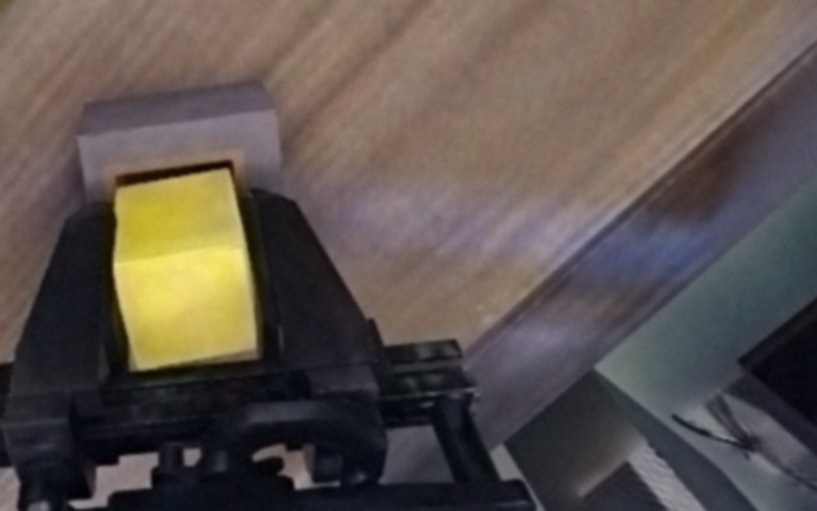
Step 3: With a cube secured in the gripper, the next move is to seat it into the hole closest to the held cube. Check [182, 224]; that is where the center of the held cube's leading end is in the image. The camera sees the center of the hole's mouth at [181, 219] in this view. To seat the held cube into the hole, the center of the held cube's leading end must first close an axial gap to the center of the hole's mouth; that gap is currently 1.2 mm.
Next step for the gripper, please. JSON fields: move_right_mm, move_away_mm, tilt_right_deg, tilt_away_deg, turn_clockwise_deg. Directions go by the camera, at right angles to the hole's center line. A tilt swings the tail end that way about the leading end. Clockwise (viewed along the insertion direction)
{"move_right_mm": -0.2, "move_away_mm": -0.7, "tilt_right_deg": 1, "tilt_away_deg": -4, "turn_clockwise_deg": 3}
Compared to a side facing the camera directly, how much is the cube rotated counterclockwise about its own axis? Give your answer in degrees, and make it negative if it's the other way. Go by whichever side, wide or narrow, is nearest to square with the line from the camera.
6
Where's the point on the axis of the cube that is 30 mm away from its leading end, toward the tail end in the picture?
[189, 307]
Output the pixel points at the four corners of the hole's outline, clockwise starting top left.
[114, 175], [232, 159], [244, 261], [132, 276]
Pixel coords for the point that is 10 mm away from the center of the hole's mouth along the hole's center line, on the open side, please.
[183, 240]
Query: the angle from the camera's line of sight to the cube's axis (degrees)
35°
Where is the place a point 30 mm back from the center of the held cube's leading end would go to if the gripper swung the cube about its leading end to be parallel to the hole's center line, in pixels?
[189, 299]
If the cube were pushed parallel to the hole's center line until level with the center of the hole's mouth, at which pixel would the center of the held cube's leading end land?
[182, 221]
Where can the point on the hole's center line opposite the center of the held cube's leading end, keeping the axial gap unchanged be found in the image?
[181, 221]
